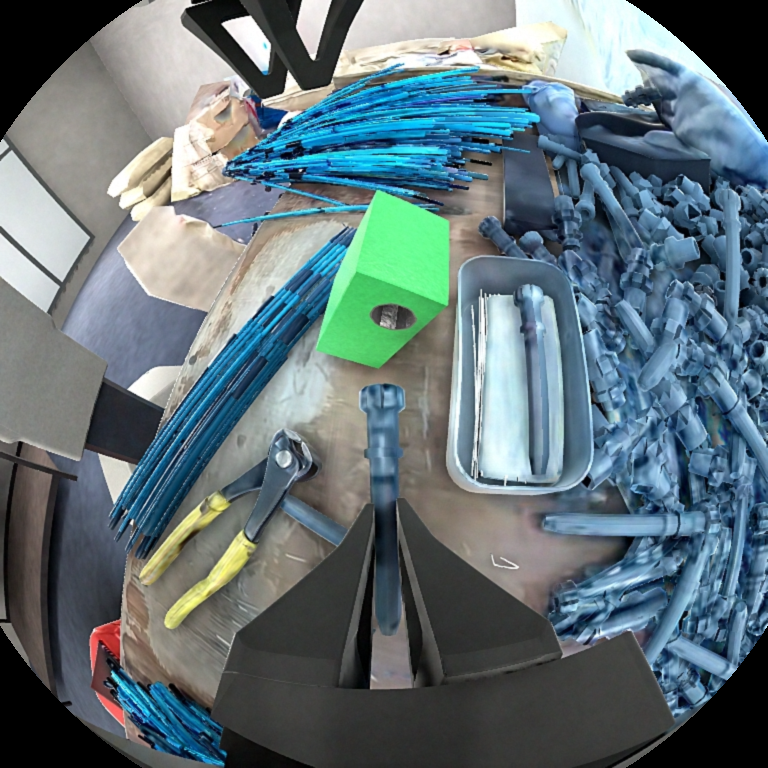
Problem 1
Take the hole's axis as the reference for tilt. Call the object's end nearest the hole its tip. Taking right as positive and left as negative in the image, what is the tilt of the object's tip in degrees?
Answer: -9.5°

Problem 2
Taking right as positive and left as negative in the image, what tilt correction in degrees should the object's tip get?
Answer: 9.5°

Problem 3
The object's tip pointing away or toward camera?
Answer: toward

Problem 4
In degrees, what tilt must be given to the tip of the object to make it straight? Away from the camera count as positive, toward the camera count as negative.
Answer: +5.3°

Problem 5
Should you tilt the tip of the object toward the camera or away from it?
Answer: away

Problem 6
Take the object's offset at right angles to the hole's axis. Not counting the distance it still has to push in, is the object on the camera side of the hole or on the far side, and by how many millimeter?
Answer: On the far side, 4.0 mm.
